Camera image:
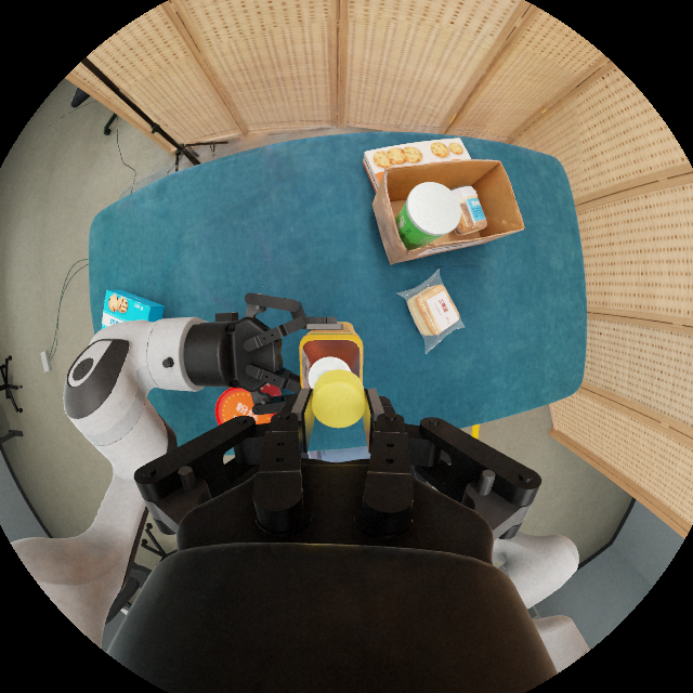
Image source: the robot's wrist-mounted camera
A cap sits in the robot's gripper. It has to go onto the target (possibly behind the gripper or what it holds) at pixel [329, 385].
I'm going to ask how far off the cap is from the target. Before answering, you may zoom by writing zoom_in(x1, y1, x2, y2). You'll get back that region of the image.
zoom_in(250, 360, 360, 470)
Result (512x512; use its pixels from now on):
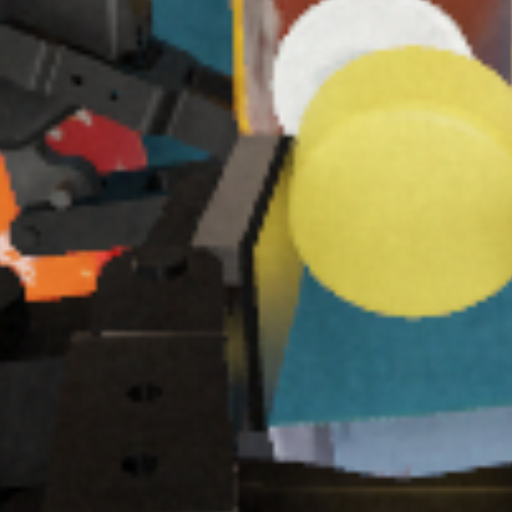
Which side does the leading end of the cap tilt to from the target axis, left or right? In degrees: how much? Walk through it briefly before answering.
Leading end at (414, 151)
10 mm back along its center line: (414, 189)
If it were straight, that would be at (414, 178)
The difference has a component of 0.8 px right
At about 8.11 px/mm, that's 0.8 / 8.11 = 0.1 mm
Its rear end leans asin(0.1 / 10) = 1° that way, so its leading end points left
Answer: 1° left
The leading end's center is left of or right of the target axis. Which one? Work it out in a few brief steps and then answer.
Leading end at (414, 151), target at (371, 120)
Gap along the axis ≈ 20.5 mm
Pushed straight on, it lands at (414, 105)
Its miss has a component of 41.8 px right
Scale that way ≈ 6.82 px/mm
Offset = 41.8 / 6.82 = 6.1 mm
Answer: Right
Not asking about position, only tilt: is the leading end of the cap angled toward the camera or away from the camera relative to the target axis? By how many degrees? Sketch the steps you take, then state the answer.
If it were straight, the cap would be seen about 19° from end-on
It's seen about 28° from end-on
Its rear end leans 28 - 19 = 9° away from the camera, so its leading end points toward the camera
Answer: 9° toward
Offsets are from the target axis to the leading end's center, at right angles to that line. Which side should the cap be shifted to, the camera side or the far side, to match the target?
The far side, 2.7 mm.
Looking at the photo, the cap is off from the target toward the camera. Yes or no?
Yes
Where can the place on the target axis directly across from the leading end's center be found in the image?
(366, 168)
